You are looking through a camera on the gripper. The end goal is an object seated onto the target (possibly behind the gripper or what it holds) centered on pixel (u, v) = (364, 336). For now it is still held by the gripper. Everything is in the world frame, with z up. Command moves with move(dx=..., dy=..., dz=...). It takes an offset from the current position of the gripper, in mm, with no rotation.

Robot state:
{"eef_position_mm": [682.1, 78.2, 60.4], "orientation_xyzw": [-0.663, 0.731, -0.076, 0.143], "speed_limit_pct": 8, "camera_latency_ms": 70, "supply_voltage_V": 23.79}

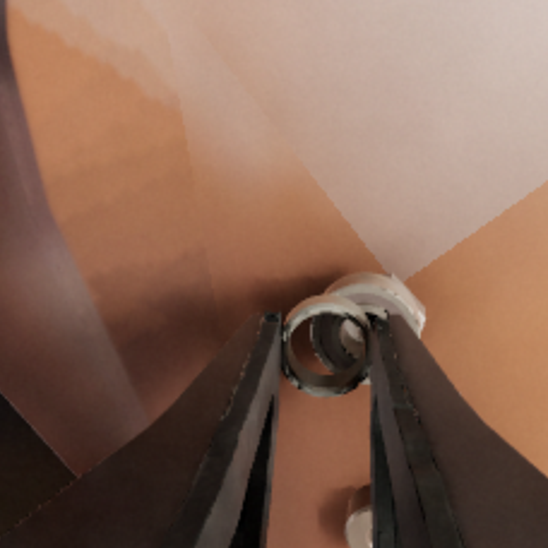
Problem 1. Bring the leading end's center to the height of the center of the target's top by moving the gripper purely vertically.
move(dx=0.0, dy=0.0, dz=-2.7)
